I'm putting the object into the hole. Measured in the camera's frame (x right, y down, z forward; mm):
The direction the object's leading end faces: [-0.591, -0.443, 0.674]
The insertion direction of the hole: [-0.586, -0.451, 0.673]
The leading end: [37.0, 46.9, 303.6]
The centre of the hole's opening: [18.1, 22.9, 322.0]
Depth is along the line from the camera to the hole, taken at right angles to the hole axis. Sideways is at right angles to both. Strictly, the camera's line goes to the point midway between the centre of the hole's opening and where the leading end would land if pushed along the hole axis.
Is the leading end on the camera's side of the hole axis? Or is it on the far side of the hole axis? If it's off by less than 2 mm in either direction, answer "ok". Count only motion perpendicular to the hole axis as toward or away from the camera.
Far side

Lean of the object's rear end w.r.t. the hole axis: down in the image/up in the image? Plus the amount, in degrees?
0°

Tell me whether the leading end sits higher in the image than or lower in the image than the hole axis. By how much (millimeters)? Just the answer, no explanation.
7 mm lower
